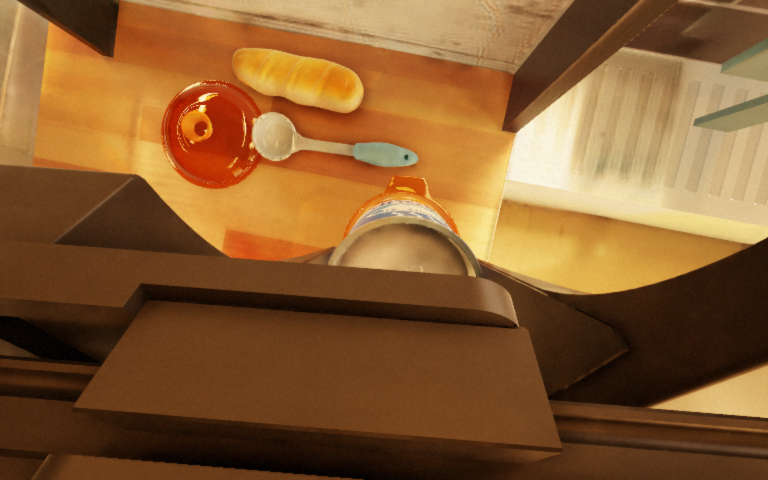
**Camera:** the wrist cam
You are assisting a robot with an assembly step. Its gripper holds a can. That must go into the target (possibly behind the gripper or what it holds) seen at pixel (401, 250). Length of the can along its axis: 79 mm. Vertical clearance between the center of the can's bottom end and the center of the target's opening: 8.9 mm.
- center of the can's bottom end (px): (400, 243)
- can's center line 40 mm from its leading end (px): (400, 264)
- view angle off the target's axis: 6°
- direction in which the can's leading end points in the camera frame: [0.04, -0.27, 0.96]
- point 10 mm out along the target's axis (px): (401, 251)
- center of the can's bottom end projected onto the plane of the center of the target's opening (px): (399, 242)
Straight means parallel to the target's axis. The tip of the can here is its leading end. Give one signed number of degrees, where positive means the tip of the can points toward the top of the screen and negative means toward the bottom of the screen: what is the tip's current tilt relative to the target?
12
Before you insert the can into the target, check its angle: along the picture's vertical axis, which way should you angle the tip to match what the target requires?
Down
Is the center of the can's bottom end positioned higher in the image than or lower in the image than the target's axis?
higher
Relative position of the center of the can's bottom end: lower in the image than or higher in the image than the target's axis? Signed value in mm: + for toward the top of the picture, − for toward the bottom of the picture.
5
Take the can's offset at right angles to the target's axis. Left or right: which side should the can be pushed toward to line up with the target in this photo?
right
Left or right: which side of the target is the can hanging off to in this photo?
left
